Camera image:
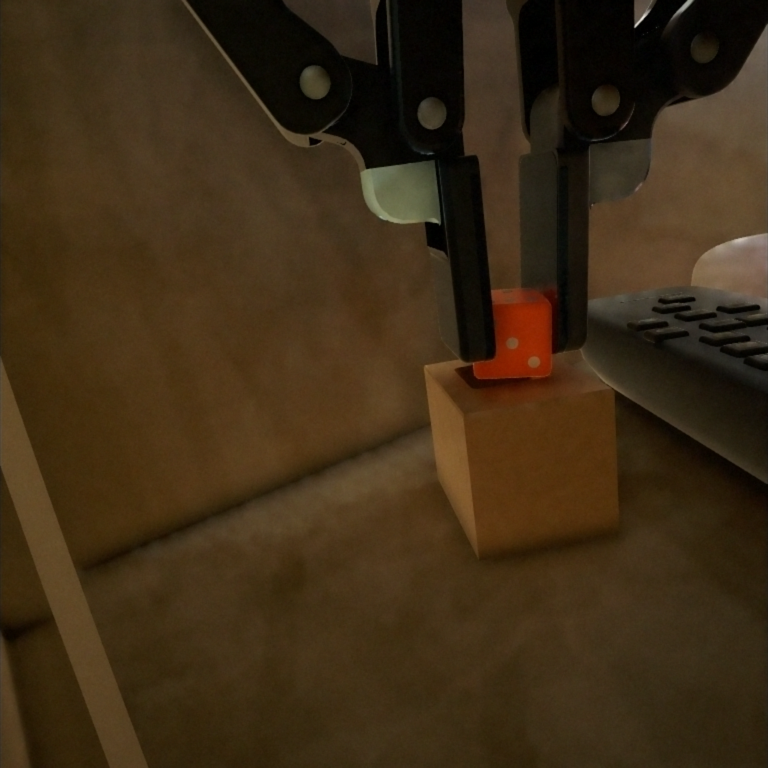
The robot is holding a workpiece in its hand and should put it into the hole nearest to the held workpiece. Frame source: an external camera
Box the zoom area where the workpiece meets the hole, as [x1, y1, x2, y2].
[410, 230, 620, 440]
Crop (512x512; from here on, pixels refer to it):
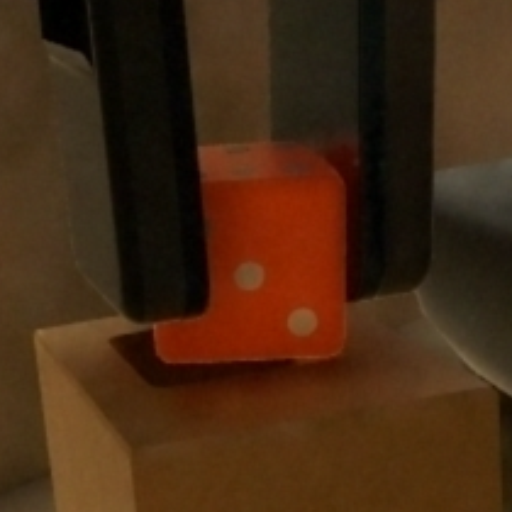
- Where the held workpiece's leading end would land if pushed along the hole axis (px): x=244, y=347
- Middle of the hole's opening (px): x=225, y=345

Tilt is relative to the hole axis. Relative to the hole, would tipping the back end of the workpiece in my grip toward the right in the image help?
No

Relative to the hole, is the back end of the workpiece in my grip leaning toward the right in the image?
Yes
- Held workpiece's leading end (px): x=243, y=334

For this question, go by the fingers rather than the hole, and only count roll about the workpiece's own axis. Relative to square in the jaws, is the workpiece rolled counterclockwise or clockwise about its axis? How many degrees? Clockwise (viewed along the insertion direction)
13 deg clockwise

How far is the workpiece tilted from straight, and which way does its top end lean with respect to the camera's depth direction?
4 degrees, top end toward the camera

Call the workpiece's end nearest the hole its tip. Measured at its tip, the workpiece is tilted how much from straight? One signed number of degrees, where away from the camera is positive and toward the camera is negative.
+4°
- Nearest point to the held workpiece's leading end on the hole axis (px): x=223, y=332

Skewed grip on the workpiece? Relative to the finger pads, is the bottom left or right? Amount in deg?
0 deg
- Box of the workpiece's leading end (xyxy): [152, 301, 347, 369]
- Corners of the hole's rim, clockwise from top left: x=103, y=337, x=286, y=306, x=361, y=353, x=153, y=390
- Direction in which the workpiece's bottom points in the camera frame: [0.09, 0.93, 0.35]
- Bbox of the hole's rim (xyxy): [103, 306, 361, 390]
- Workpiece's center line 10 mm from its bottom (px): x=241, y=222

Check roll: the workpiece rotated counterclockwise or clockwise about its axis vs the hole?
Clockwise

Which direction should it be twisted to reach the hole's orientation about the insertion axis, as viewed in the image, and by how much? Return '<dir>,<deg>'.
counterclockwise,14
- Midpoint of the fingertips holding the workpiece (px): x=240, y=280
